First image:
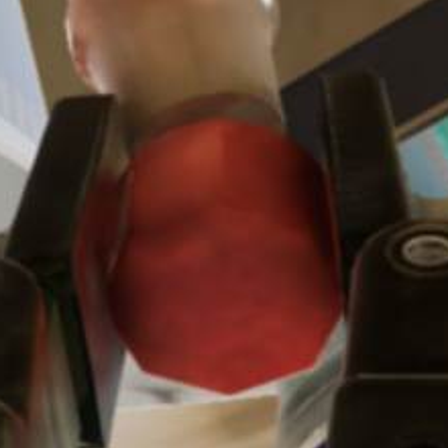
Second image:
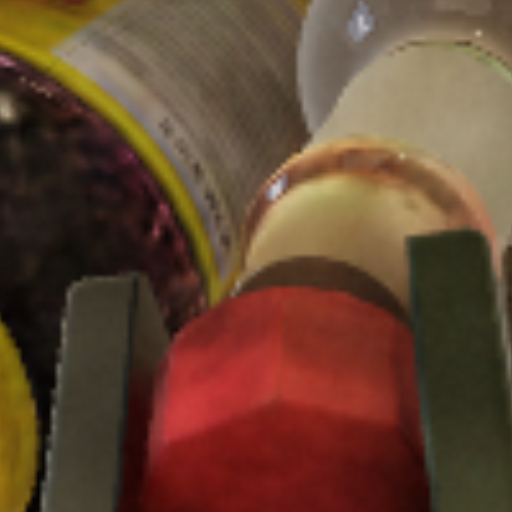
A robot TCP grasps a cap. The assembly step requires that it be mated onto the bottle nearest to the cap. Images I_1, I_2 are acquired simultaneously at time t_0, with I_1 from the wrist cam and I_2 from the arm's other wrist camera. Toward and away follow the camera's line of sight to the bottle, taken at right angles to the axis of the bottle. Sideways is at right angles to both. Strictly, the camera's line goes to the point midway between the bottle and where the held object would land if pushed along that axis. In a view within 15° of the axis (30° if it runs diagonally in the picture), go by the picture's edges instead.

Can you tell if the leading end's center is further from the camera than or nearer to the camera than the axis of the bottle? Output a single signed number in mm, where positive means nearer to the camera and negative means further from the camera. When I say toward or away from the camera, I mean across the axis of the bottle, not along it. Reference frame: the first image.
0.4
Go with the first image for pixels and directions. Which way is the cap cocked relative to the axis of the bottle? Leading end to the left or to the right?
Right
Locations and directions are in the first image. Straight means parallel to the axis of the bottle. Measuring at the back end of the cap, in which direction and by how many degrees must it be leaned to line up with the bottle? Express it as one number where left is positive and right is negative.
-10°
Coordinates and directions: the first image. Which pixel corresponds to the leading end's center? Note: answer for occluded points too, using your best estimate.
[223, 213]
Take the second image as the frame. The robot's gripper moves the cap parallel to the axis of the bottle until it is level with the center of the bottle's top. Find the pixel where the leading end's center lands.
[323, 351]
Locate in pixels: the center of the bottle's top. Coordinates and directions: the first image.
[208, 146]
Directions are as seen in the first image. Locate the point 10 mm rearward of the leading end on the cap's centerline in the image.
[223, 275]
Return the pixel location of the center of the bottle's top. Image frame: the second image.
[318, 347]
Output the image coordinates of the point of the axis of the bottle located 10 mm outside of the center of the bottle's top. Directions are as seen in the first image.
[228, 217]
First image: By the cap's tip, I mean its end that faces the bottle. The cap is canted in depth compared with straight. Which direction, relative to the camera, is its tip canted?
Away from the camera
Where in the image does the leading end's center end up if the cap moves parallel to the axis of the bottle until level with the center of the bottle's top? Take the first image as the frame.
[204, 145]
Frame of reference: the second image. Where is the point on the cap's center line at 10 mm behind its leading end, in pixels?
[293, 480]
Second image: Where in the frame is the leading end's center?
[296, 399]
